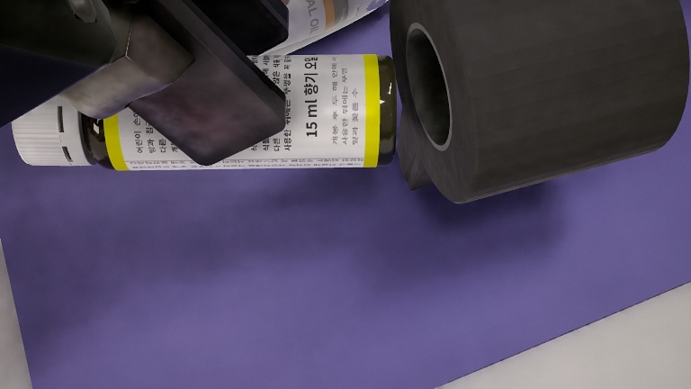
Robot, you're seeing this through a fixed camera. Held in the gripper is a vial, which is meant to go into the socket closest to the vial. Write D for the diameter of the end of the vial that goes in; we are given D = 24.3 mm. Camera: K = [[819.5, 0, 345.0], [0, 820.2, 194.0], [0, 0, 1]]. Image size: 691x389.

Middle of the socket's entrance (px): (427, 87)
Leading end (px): (392, 110)
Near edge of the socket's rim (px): (445, 82)
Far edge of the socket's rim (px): (412, 91)
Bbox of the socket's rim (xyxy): [407, 28, 449, 145]
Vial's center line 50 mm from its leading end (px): (157, 111)
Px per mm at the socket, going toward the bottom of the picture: 4.7
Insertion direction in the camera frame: [0.96, -0.25, 0.15]
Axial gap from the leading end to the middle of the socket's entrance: 8.1 mm
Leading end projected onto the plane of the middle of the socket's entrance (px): (428, 102)
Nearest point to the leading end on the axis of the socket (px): (391, 96)
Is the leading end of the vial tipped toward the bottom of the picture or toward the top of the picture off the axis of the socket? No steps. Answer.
Down
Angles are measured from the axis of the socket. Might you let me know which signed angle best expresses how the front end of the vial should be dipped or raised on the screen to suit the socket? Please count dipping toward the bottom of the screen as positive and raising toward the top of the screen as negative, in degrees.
-13°
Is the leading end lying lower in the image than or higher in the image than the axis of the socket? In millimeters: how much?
Lower, 3.0 mm
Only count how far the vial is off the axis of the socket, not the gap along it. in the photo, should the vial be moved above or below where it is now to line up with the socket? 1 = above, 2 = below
1
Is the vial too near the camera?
No
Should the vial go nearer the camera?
Yes
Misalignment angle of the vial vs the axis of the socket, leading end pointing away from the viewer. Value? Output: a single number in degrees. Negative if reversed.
-8
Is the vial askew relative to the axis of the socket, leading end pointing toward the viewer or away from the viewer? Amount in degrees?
Toward, 8 degrees
